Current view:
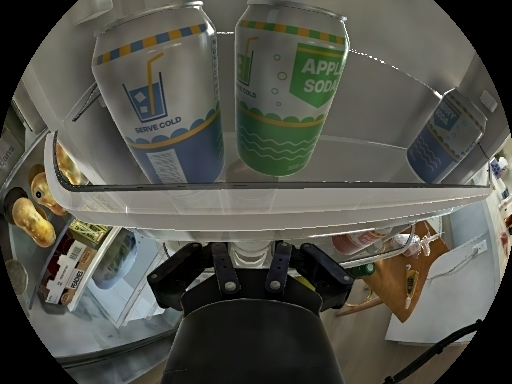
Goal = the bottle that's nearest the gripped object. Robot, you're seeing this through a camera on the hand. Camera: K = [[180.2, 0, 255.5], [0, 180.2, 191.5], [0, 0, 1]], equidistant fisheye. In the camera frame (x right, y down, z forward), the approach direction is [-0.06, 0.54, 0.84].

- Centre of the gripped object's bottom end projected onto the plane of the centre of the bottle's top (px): (250, 244)
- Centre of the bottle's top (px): (250, 246)
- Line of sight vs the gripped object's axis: 19.6°
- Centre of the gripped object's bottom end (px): (251, 236)
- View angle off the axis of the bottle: 15.5°
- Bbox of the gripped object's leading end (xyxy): [230, 217, 272, 257]
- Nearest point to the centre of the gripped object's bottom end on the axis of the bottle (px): (251, 239)
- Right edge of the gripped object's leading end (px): (272, 238)
